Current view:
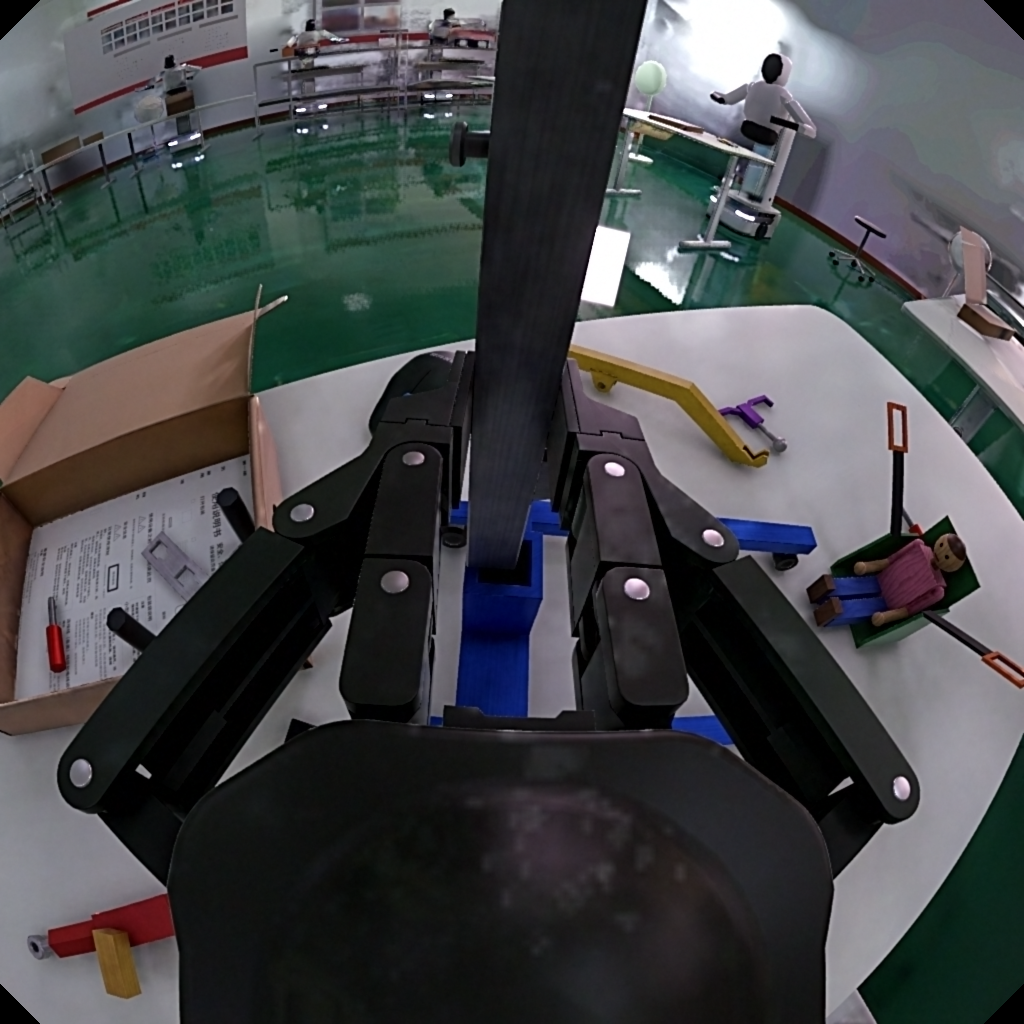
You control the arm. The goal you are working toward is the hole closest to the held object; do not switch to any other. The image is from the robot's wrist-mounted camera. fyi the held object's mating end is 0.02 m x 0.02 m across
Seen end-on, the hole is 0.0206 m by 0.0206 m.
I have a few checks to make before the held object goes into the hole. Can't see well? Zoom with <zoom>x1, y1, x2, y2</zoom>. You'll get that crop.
<zoom>360, 440, 550, 630</zoom>
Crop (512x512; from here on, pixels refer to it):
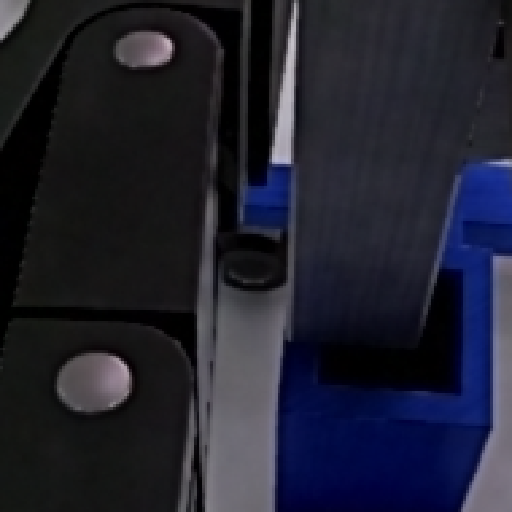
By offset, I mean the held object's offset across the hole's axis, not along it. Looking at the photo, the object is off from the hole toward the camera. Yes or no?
No
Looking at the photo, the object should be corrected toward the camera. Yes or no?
Yes
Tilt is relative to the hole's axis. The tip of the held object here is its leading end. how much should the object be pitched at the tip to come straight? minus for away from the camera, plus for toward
+4.3°
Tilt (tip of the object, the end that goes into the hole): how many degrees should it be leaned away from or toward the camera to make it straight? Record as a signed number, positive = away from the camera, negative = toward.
-4.3°
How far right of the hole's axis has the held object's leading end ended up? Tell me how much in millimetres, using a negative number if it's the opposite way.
-6
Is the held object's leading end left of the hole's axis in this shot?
Yes
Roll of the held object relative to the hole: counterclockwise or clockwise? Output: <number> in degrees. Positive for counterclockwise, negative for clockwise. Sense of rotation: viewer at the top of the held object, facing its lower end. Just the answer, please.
1.1
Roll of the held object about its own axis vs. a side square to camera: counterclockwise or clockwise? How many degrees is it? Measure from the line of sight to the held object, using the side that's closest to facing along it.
Counterclockwise, 4.1°
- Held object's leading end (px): (355, 289)
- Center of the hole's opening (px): (389, 326)
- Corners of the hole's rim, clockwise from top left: (325, 261), (460, 273), (457, 393), (315, 382)
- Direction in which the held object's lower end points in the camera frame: [-0.10, 0.52, 0.85]
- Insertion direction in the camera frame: [-0.10, 0.58, 0.81]
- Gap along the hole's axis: 2 mm
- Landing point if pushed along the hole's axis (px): (354, 295)
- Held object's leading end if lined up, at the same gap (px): (390, 320)
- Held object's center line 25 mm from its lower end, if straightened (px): (367, 195)
